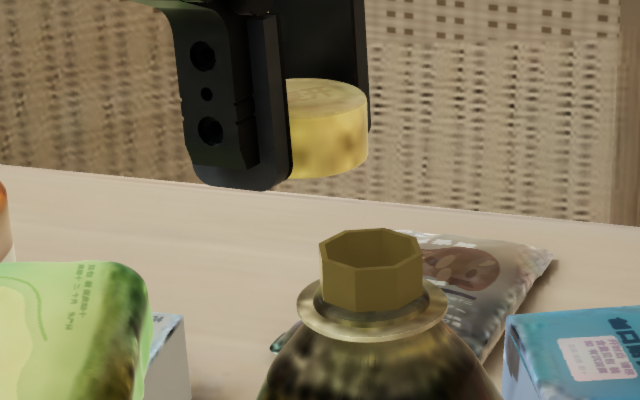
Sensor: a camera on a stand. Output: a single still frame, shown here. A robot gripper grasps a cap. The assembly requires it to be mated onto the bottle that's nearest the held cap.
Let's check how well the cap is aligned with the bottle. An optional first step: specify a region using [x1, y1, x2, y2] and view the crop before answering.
[150, 0, 510, 360]
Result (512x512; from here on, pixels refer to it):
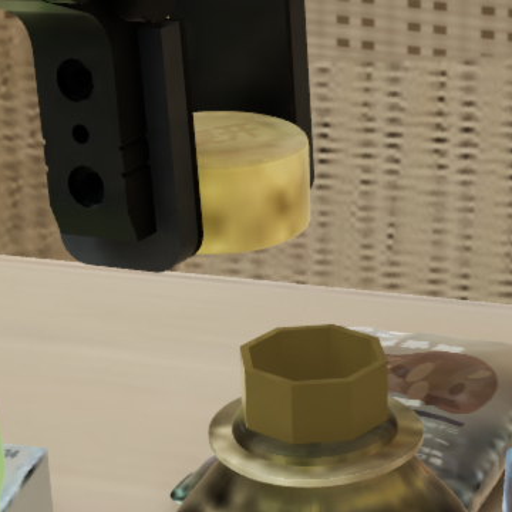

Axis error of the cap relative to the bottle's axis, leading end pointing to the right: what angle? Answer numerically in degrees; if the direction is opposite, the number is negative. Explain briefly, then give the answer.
Leading end at (216, 223)
10 mm back along its center line: (216, 163)
If it were straight, that would be at (214, 163)
The difference has a component of 2.0 px to the right
At about 6.35 px/mm, that's 2.0 / 6.35 = 0.3 mm
Its top leans asin(0.3 / 10) = 2° that way, so its leading end points to the left
=> -2

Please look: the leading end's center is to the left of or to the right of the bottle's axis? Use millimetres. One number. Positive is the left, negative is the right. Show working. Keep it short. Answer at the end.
Leading end at (216, 223), bottle at (312, 353)
Gap along the axis ≈ 22.8 mm
Pushed straight on, it lands at (221, 353)
Its miss has a component of 91.0 px to the left
Scale that way ≈ 6.12 px/mm
Offset = 91.0 / 6.12 = 14.9 mm
=> +14.9
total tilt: 2°
